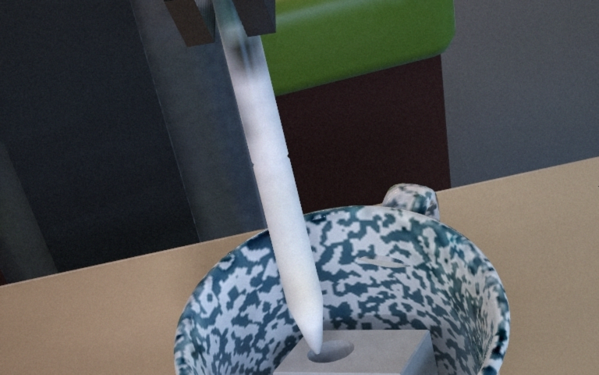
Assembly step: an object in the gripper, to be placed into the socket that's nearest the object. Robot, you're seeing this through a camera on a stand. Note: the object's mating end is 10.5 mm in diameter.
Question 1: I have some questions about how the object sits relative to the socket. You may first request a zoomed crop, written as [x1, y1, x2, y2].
[210, 165, 420, 375]
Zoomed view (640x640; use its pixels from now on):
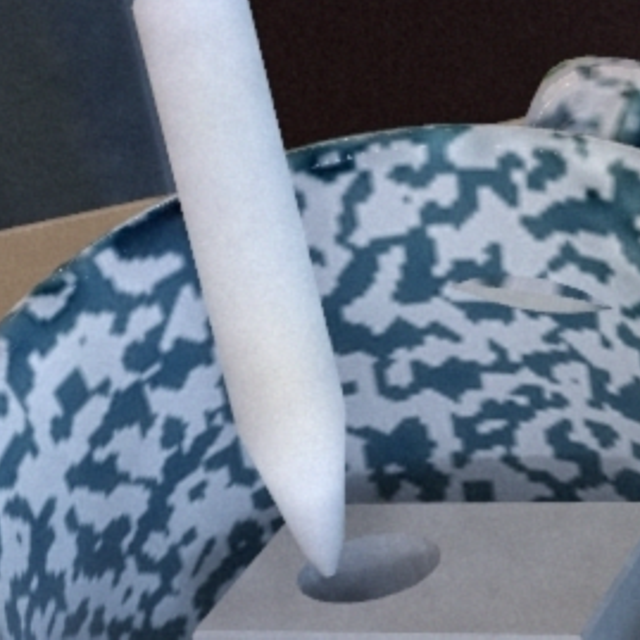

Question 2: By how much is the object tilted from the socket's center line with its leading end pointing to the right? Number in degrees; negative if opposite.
1

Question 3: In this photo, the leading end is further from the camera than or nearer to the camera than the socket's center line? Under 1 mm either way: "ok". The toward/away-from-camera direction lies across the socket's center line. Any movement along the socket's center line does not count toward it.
Nearer

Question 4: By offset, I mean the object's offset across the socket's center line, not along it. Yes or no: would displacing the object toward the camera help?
No

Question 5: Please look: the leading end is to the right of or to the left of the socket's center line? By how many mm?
Left, 3.8 mm

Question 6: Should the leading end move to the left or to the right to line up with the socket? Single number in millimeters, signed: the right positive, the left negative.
3.8

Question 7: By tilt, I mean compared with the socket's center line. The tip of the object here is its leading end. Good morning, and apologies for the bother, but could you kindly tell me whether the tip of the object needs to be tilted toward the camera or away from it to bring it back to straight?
Away

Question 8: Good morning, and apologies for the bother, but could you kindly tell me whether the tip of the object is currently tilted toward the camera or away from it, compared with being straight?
Toward
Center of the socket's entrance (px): [368, 567]
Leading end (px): [329, 573]
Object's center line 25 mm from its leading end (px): [270, 331]
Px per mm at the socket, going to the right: 10.3
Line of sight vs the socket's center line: 65°
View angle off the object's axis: 69°
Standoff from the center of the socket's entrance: 1.1 mm
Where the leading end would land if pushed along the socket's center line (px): [331, 584]
